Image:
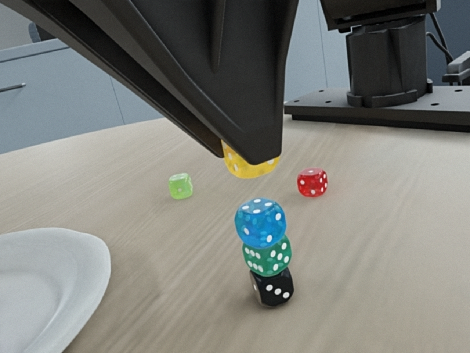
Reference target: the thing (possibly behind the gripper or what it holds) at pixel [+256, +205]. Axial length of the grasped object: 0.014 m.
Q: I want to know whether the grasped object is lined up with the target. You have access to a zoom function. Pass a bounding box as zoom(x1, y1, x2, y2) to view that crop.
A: zoom(180, 100, 340, 260)
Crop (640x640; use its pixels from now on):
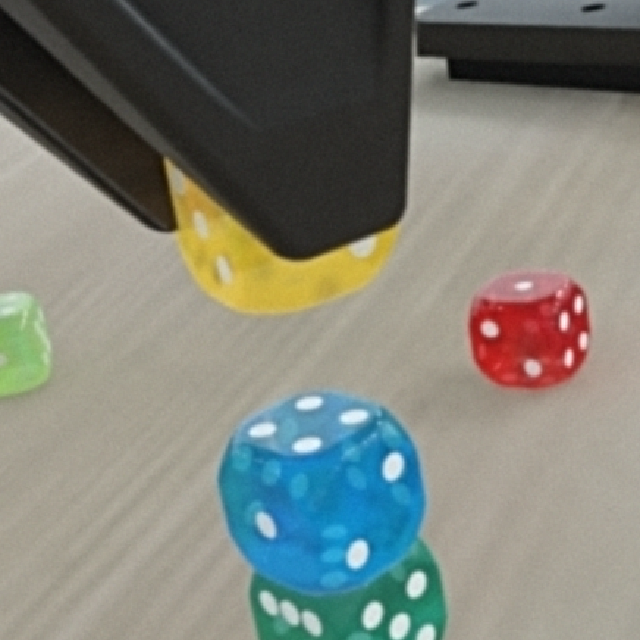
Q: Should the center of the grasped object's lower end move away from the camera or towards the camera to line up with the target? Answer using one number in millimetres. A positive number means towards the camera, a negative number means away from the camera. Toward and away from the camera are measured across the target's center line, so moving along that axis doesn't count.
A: -11.0
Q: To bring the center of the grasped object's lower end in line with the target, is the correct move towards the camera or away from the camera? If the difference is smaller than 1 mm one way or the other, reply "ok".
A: away
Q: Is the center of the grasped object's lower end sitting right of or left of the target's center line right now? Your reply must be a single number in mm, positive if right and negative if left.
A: +1.2
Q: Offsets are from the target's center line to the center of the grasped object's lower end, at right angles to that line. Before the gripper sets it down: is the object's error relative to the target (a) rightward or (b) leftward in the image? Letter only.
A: a
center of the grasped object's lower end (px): [294, 281]
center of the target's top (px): [308, 423]
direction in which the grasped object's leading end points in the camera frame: [0.18, 0.91, 0.36]
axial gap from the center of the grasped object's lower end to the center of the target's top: 17.9 mm
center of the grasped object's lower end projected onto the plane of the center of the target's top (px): [333, 476]
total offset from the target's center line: 11.1 mm
